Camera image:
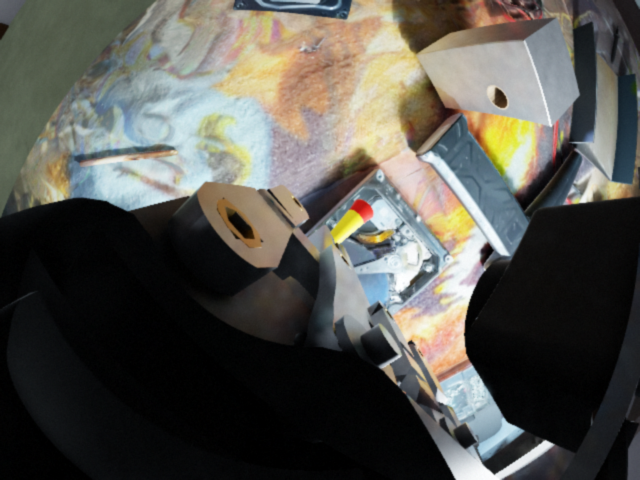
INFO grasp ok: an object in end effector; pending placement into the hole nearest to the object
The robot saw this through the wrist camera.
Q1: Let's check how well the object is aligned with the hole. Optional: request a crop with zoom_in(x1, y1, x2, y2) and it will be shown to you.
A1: zoom_in(290, 0, 570, 280)
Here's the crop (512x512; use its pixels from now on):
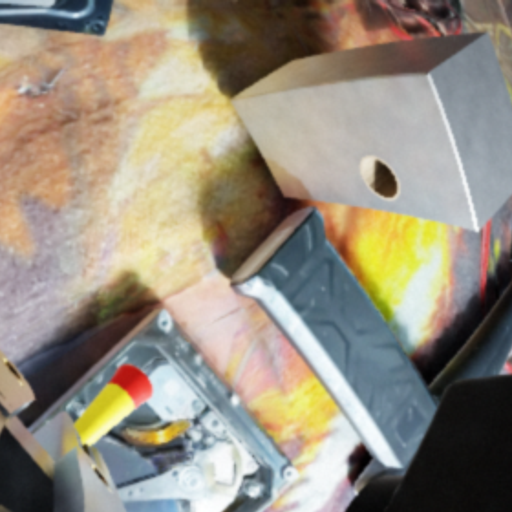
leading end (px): [138, 378]
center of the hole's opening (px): [379, 178]
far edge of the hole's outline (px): [369, 186]
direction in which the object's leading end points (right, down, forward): [0.68, -0.66, 0.31]
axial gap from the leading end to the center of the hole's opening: 116.3 mm
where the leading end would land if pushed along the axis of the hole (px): [380, 179]
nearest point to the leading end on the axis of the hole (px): [137, 377]
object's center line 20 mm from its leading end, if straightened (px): [87, 420]

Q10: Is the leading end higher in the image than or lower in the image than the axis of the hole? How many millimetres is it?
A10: lower, 0.4 mm

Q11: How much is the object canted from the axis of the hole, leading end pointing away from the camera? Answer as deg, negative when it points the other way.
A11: +26

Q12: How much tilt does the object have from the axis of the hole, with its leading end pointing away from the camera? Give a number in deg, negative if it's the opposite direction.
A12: +26
